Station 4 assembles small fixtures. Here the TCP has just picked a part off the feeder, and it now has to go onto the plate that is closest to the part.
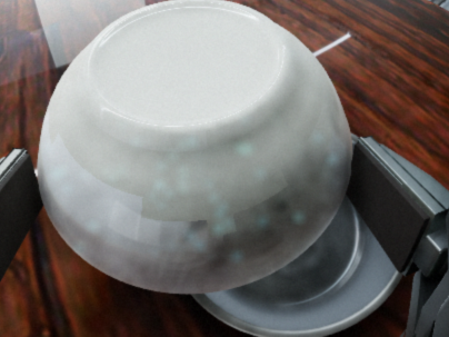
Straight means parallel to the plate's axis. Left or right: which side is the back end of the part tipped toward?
Left

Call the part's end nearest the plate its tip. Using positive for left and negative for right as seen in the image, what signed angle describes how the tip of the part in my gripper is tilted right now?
-1.5°

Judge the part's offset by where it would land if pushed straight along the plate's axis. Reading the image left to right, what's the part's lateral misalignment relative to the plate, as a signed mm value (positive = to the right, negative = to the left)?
-36 mm

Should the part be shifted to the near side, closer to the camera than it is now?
Yes

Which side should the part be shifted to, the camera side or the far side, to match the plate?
The camera side, 19 mm.

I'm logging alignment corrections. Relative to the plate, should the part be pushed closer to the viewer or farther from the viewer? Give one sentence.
It should be pushed closer to the viewer.
